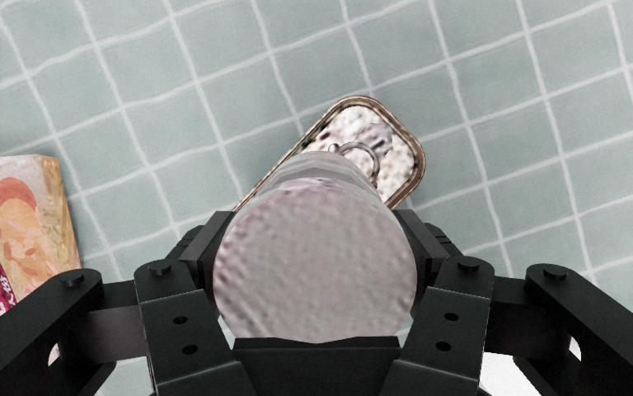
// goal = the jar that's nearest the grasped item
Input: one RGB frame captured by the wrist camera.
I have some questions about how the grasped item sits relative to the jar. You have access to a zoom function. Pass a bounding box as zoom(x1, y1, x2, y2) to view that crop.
zoom(170, 46, 520, 396)
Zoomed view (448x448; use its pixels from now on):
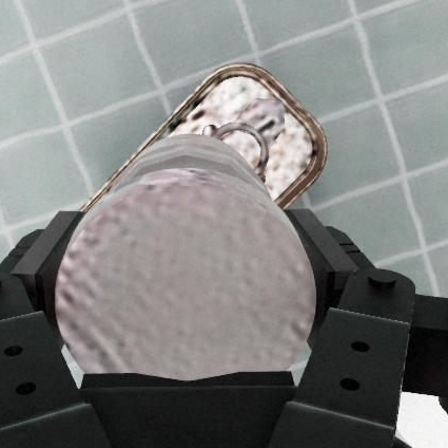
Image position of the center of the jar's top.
(187, 240)
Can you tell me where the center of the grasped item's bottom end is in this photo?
(185, 283)
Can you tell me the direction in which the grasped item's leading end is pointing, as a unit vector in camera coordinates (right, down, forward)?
[-0.01, -0.34, 0.94]
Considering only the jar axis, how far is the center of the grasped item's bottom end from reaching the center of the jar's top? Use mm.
27 mm
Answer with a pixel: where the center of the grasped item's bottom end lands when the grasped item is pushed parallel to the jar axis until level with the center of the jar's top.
(187, 248)
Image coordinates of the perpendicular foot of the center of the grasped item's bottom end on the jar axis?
(185, 274)
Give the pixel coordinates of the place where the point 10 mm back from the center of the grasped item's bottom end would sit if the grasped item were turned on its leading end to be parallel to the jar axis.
(184, 300)
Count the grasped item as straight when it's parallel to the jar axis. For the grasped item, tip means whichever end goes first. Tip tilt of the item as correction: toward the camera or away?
As correction, the tip should be tilted 7.9° away from the camera.
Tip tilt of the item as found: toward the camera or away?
As found, the tip is tilted 7.9° toward the camera.
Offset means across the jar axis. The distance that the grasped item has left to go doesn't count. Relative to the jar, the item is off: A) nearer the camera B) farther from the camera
B
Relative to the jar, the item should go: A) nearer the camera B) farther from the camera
A
